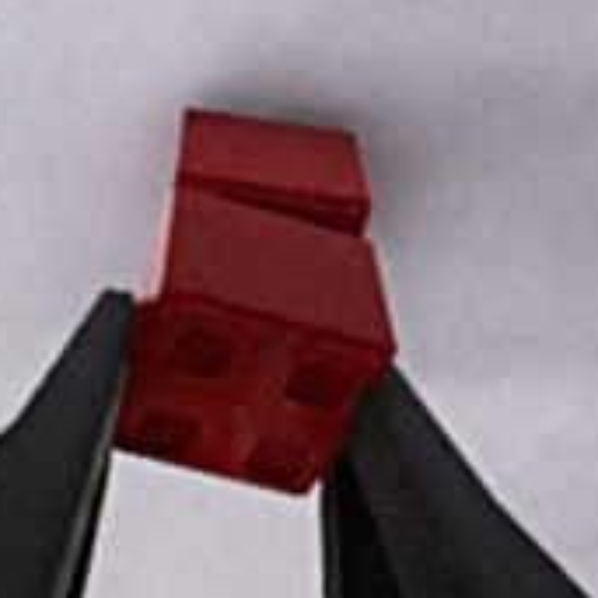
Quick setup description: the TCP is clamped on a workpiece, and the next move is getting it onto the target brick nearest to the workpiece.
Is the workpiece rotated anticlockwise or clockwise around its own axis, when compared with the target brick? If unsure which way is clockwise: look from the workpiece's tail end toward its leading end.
Clockwise
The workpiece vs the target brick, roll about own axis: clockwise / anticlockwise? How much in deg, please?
9° clockwise
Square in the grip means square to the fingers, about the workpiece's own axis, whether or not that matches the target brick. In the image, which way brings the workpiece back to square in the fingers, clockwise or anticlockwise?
anticlockwise
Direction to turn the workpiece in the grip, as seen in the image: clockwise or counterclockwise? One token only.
counterclockwise
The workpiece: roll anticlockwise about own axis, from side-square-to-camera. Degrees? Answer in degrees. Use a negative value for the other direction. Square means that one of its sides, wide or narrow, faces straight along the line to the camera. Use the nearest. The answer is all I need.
-19
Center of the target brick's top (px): [257, 271]
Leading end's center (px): [241, 287]
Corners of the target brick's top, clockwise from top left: [180, 186], [366, 215], [325, 349], [157, 323]
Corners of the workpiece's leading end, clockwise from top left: [175, 183], [375, 241], [300, 378], [120, 329]
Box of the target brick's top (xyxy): [157, 186, 366, 349]
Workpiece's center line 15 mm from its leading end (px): [241, 370]
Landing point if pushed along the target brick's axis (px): [241, 271]
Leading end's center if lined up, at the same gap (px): [257, 287]
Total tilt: 0°
